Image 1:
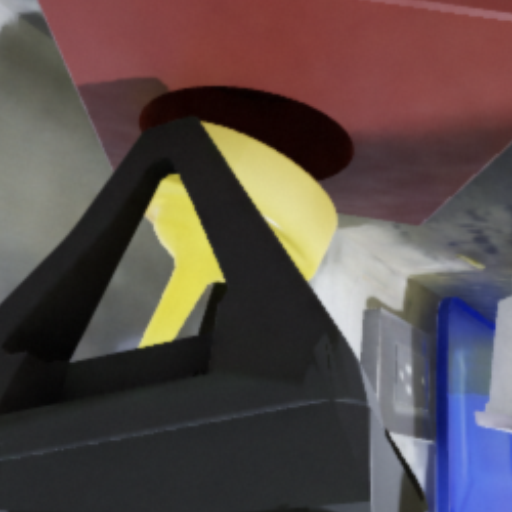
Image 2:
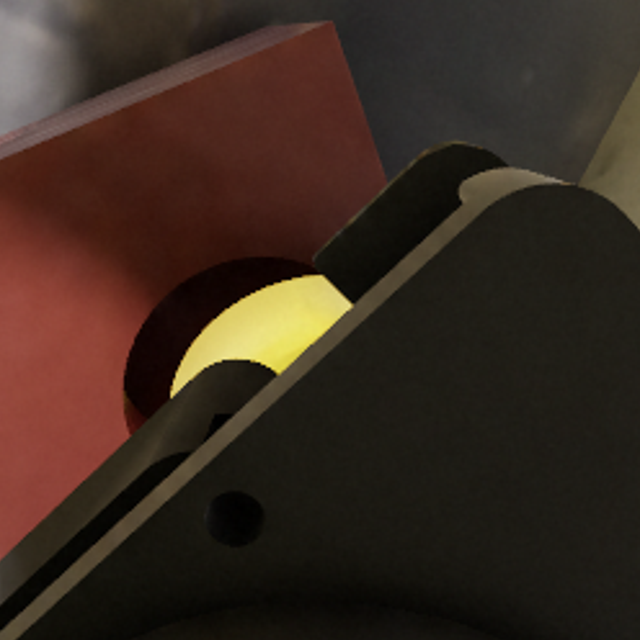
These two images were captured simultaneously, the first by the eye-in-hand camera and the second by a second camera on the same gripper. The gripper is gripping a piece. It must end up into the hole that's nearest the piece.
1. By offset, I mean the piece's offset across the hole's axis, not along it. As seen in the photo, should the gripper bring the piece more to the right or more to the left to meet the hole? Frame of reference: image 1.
It should bring it more to the left.
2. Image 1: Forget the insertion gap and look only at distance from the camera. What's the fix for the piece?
Move it toward the camera.
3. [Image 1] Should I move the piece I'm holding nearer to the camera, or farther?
I should move it nearer.
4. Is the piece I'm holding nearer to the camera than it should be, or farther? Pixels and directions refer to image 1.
It's farther than it should be.
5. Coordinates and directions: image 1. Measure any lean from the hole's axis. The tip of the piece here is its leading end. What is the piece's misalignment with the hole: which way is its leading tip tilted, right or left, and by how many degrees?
Right, 18 degrees
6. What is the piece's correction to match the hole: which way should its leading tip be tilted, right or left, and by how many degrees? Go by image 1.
Left, 18 degrees
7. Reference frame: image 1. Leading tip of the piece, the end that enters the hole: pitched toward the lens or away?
Away
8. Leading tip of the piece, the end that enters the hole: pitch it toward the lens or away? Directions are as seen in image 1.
Toward the lens
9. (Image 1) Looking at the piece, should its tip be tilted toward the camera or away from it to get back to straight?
toward
